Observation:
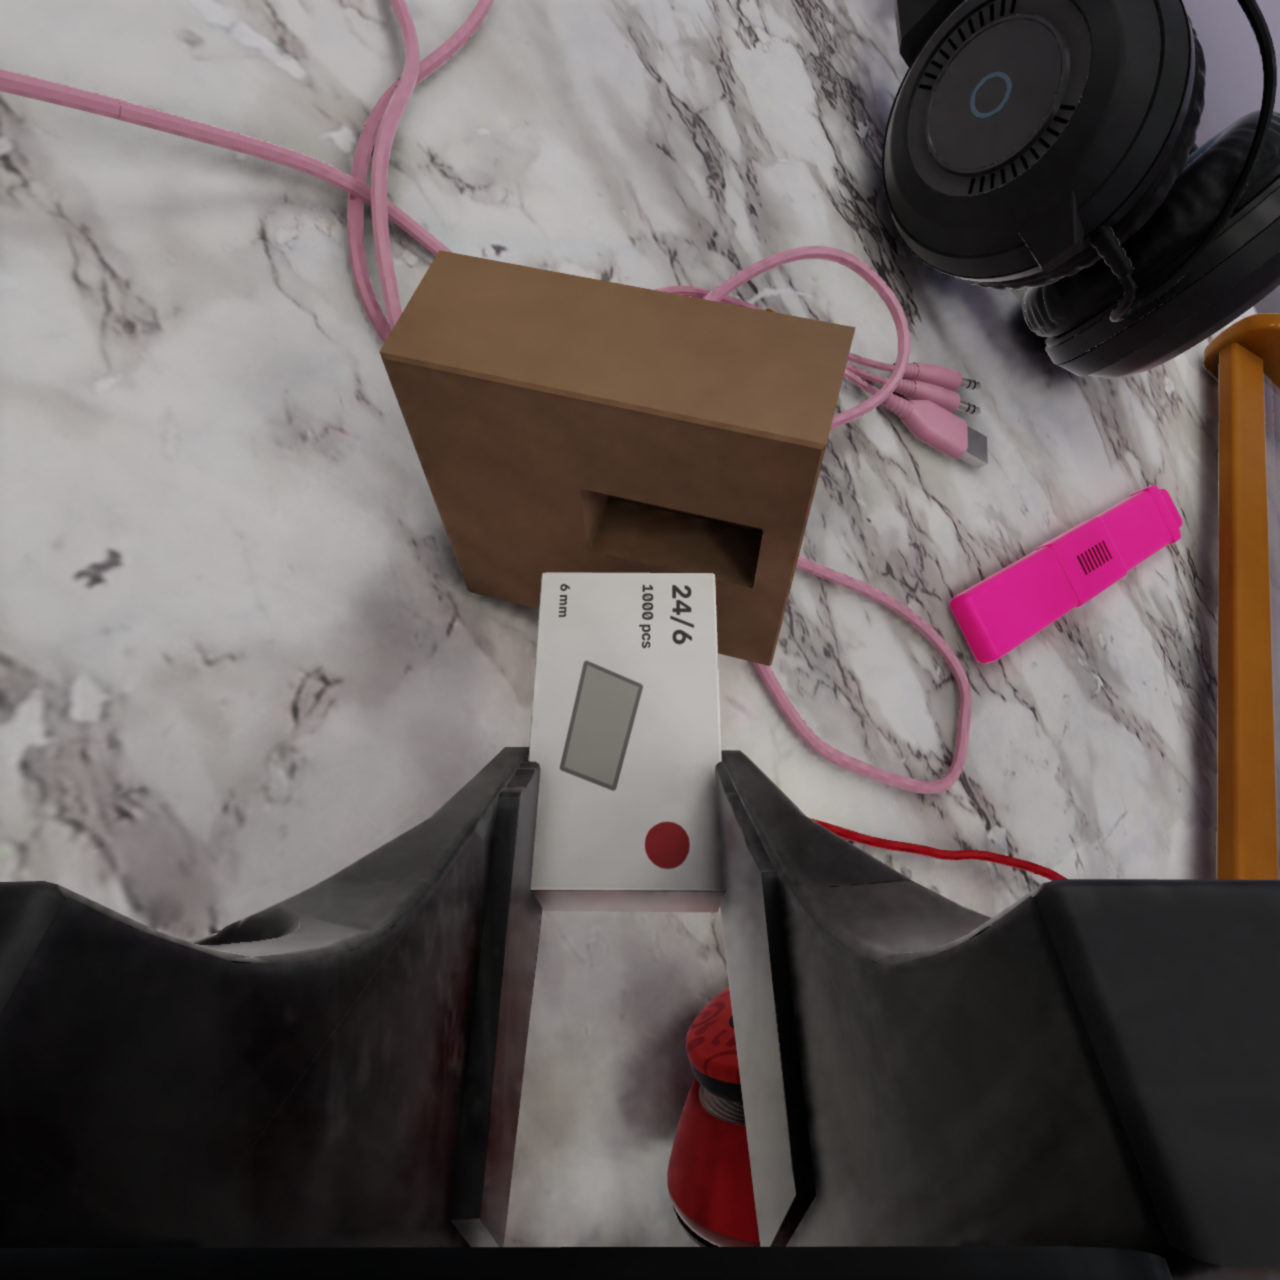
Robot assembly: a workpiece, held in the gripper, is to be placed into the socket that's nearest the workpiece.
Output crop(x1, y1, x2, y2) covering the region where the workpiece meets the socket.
crop(260, 380, 910, 1030)
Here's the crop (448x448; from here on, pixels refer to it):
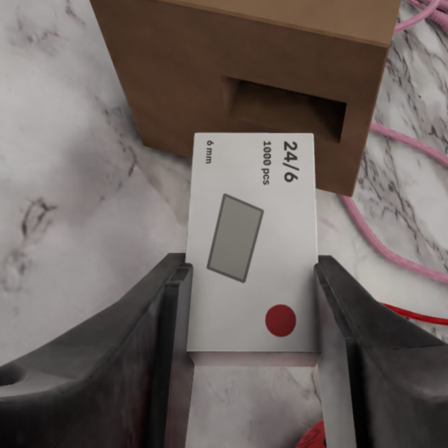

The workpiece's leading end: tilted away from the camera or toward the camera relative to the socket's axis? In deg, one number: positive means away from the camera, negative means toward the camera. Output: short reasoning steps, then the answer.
If it were straight, the workpiece would be seen about 61° from end-on
It's seen about 59° from end-on
Its rear end leans 61 - 59 = 2° toward the camera, so its leading end points away from the camera
=> 2

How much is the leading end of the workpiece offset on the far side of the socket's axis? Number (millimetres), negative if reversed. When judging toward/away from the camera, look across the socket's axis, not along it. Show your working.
Leading end at [254, 148], socket at [282, 110]
Gap along the axis ≈ 15.1 mm
Pushed straight in, it lands at [270, 102]
Its miss has a component of 3.3 px toward the camera
Scale that way ≈ 2.01 px/mm
Offset = 3.3 / 2.01 = 1.6 mm
=> -1.6

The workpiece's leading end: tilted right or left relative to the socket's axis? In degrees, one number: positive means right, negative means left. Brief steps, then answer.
Leading end at [254, 148]
50 mm back along its center line: [251, 338]
If it were straight, that would be at [191, 329]
The difference has a component of 59.1 px right
At about 4.42 px/mm, that's 59.1 / 4.42 = 13.4 mm
Its rear end leans asin(13.4 / 50) = 16° that way, so its leading end points left
=> -16
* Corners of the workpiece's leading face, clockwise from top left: [194, 131], [313, 132], [309, 163], [200, 162]
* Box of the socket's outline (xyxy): [220, 74, 346, 143]
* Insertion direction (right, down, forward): [0.28, -0.85, 0.45]
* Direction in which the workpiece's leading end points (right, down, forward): [0.01, -0.88, 0.47]
